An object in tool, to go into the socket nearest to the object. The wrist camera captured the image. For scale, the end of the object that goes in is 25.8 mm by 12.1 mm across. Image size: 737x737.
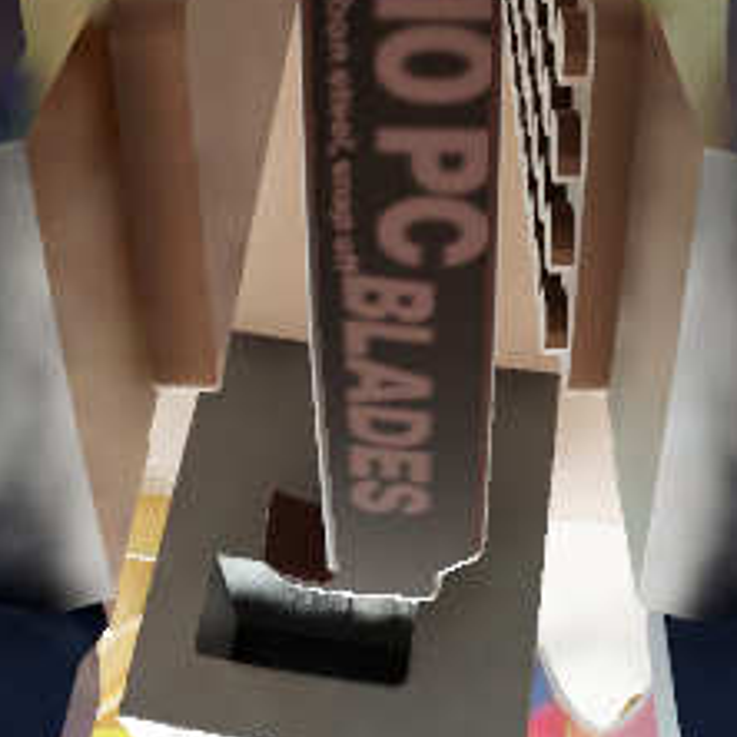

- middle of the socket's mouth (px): (307, 621)
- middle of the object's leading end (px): (376, 563)
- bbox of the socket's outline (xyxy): [192, 554, 420, 688]
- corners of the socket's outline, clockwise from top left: (214, 554), (420, 585), (405, 688), (192, 654)
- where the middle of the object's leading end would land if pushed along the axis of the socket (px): (377, 620)

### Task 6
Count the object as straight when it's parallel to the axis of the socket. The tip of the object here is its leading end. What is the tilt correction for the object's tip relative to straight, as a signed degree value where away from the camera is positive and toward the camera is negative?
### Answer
+14°

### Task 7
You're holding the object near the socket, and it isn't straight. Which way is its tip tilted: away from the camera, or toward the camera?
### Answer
toward

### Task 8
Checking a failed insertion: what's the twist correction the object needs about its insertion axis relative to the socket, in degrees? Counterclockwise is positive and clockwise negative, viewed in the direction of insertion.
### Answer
-6°

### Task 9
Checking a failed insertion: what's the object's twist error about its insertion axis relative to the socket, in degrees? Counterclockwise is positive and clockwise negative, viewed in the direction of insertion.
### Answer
6°
